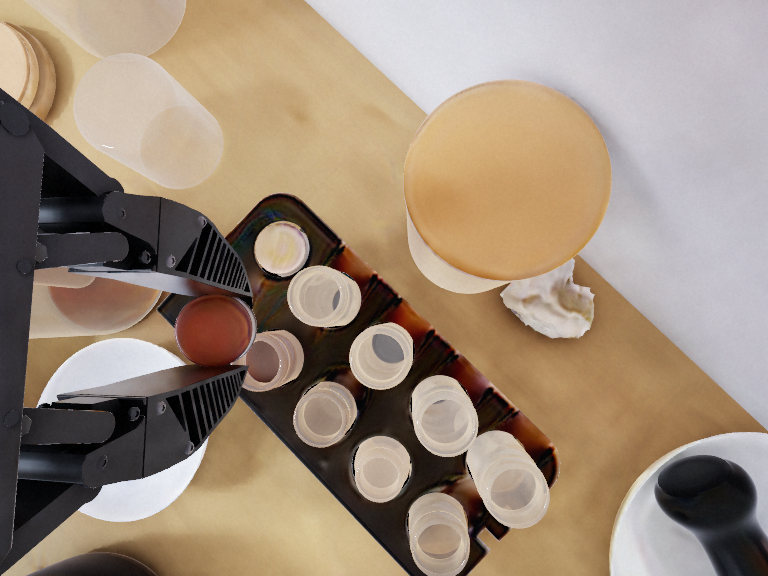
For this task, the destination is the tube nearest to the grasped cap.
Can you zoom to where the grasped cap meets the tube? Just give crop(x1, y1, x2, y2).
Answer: crop(160, 250, 360, 450)
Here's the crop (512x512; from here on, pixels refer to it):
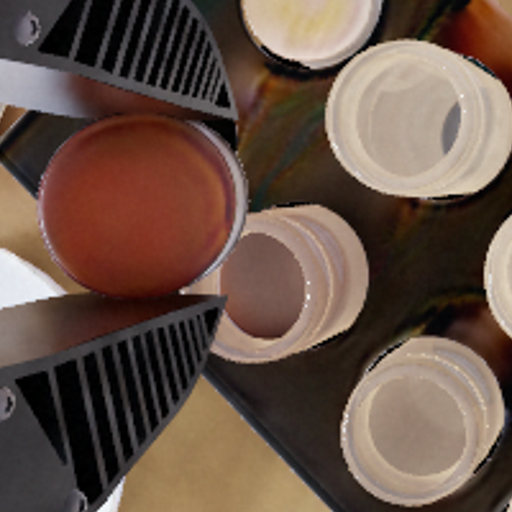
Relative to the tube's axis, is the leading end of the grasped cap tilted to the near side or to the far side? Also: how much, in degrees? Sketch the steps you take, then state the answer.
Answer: If it were straight, the grasped cap would be seen about 25° from end-on
It's seen about 10° from end-on
Its back end leans 25 - 10 = 15° to the near side, so its leading end points to the far side
Answer: Far side, 15°
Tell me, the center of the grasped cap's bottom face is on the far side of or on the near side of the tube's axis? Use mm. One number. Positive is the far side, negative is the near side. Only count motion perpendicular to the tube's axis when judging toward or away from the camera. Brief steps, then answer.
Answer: Leading end at (154, 202), tube at (246, 290)
Gap along the axis ≈ 14.9 mm
Pushed straight on, it lands at (190, 200)
Its miss has a component of 42.9 px to the far side
Scale that way ≈ 5.36 px/mm
Offset = 42.9 / 5.36 = 8.0 mm
Answer: 8.0
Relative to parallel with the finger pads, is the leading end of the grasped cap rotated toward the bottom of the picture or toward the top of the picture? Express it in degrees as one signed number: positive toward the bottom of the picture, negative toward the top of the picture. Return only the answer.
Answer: -1
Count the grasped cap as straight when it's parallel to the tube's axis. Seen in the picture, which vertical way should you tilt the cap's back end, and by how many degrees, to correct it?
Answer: Up, 3°
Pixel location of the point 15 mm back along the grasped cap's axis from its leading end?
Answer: (137, 205)
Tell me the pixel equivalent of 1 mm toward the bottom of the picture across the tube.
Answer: 5.5
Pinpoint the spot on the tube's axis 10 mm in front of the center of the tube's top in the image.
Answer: (225, 296)
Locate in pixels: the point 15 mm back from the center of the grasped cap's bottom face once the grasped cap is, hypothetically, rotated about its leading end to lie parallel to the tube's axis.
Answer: (110, 204)
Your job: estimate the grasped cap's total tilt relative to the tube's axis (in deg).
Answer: 16°
